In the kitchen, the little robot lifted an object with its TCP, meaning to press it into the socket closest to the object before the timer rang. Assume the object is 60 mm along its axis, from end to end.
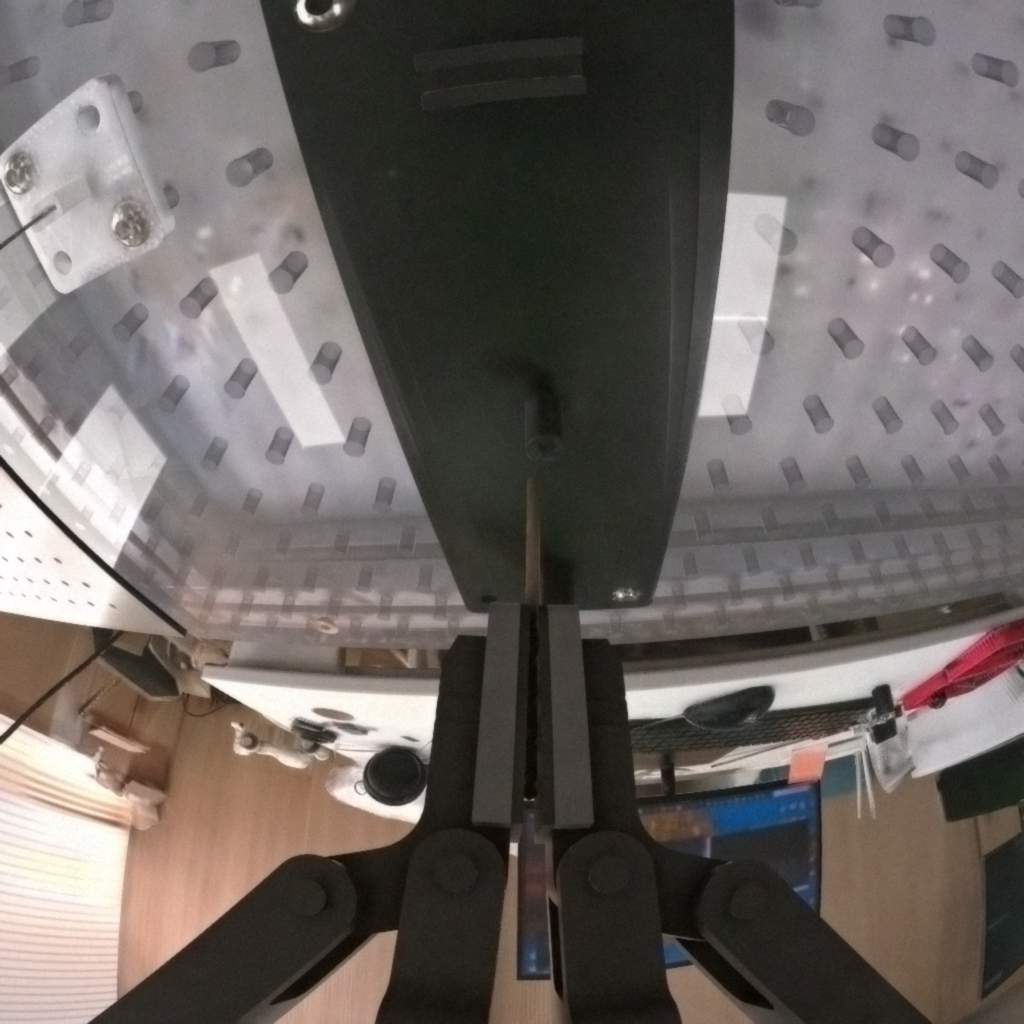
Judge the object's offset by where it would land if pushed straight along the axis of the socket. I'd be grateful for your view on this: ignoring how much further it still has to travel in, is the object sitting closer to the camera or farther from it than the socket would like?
farther
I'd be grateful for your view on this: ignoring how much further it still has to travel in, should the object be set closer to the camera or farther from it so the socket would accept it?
closer
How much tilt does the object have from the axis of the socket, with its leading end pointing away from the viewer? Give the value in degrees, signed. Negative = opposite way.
-5
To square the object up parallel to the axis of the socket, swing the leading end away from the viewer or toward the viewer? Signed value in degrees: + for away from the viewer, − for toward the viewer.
5
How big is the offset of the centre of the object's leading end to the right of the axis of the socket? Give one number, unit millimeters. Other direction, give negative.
-2.4
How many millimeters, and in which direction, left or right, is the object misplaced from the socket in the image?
2.4 mm, left
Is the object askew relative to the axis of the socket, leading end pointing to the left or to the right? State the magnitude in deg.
1 degree right
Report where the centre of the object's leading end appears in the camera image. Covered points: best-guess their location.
(533, 479)
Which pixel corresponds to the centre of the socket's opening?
(545, 450)
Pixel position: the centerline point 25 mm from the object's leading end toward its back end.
(532, 595)
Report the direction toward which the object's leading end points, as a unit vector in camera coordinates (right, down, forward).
[0.03, -0.85, 0.53]
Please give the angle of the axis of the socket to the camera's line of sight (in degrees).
45
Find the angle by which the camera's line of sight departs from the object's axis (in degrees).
54
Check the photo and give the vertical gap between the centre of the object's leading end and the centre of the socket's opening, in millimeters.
4.3
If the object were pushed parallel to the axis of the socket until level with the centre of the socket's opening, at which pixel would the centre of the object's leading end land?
(533, 463)
